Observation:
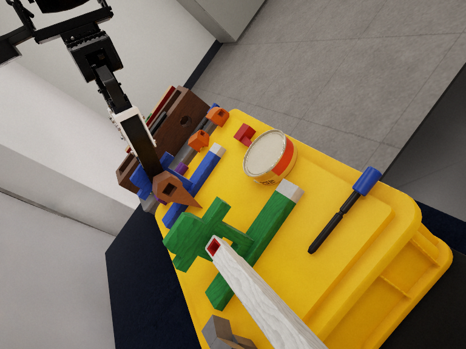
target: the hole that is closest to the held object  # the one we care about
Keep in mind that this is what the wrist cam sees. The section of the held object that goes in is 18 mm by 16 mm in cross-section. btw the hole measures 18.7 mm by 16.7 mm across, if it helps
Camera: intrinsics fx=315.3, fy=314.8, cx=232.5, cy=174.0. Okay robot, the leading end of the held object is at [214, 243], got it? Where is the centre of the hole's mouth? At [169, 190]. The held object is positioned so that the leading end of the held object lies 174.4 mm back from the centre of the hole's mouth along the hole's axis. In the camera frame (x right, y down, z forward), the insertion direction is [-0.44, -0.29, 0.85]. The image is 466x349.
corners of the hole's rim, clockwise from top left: [168, 182], [177, 187], [170, 197], [161, 192]
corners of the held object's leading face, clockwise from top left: [213, 234], [223, 240], [214, 252], [204, 246]
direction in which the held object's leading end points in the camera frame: [-0.37, -0.19, 0.91]
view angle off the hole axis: 25°
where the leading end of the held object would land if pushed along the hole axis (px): [170, 189]
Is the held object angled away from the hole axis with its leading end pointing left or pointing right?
right
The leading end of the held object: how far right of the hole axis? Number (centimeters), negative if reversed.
0.05
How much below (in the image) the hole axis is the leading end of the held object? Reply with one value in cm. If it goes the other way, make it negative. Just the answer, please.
-0.02
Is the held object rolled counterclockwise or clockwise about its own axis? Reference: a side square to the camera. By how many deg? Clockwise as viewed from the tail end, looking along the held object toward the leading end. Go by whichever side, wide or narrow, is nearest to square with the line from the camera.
18° counterclockwise
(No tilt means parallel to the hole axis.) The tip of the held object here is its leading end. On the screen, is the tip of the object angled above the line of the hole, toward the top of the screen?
No
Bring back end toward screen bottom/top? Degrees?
Toward screen bottom, 7°
